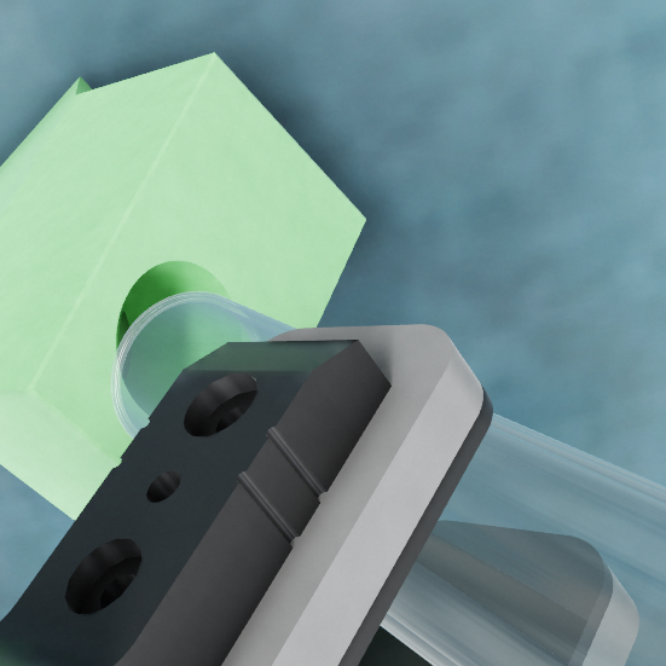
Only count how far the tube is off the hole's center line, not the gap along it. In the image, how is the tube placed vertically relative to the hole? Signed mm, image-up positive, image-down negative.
-3.7 mm
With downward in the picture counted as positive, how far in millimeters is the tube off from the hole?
+3.7 mm
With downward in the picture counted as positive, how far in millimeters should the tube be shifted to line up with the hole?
-3.7 mm
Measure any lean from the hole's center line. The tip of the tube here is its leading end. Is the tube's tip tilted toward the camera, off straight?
No.
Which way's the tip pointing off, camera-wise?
Away from the camera.
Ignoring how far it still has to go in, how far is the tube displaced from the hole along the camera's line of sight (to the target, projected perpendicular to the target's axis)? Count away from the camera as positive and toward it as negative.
-6.4 mm
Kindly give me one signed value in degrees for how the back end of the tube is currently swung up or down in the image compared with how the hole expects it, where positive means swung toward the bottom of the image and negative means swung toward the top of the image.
+15°
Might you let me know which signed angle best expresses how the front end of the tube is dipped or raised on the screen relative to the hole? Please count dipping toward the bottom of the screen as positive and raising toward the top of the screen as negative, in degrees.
-15°
